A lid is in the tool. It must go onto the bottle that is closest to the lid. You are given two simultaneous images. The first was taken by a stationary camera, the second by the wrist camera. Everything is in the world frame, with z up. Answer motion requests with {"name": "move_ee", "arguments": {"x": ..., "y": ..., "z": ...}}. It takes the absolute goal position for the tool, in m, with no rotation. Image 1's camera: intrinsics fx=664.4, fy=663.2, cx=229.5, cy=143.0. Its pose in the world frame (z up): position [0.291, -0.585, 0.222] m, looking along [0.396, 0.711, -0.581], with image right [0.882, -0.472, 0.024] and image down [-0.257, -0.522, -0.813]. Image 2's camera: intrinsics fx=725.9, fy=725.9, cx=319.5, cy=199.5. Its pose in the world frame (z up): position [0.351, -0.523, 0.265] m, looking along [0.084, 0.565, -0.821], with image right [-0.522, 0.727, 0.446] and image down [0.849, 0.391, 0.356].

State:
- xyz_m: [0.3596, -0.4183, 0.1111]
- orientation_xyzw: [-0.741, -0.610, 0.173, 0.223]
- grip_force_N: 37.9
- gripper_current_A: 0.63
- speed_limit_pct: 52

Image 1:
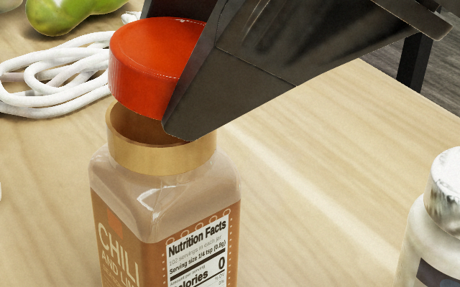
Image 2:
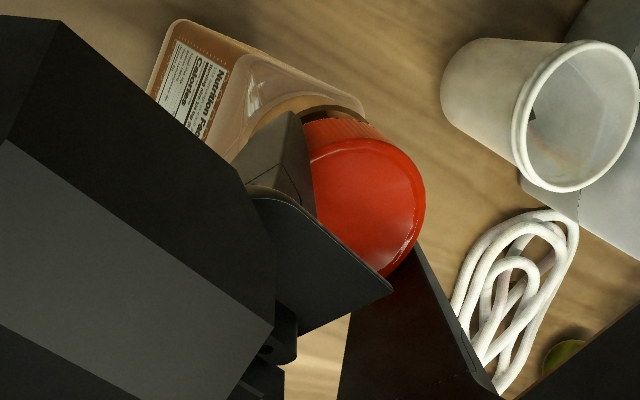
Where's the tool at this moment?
[0.3596, -0.4183, 0.1111]
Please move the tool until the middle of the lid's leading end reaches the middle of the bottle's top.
{"name": "move_ee", "arguments": {"x": 0.3543, "y": -0.4161, "z": 0.1007}}
